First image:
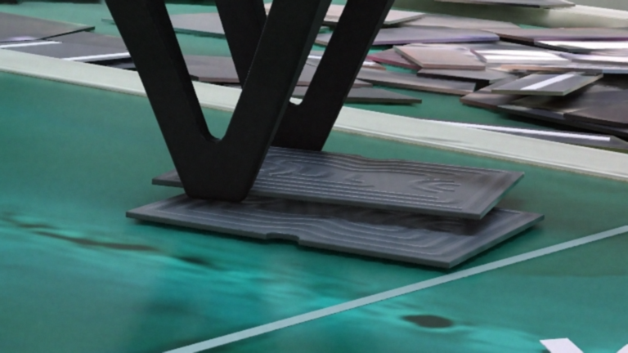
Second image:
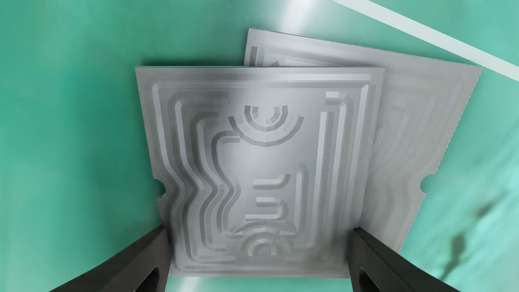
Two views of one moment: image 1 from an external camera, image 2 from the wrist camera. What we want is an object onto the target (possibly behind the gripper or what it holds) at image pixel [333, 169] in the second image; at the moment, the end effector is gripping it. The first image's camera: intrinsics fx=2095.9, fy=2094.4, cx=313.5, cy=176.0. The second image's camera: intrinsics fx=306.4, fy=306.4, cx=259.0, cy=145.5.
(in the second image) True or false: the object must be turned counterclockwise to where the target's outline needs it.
False
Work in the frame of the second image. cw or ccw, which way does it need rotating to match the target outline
cw
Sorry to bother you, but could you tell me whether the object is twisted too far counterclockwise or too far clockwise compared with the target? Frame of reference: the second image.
Counterclockwise
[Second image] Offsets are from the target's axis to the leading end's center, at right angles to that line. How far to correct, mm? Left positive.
-25.3 mm
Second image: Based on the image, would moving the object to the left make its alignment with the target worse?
Yes
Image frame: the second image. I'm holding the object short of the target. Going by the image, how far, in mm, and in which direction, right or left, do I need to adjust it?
25.3 mm, right
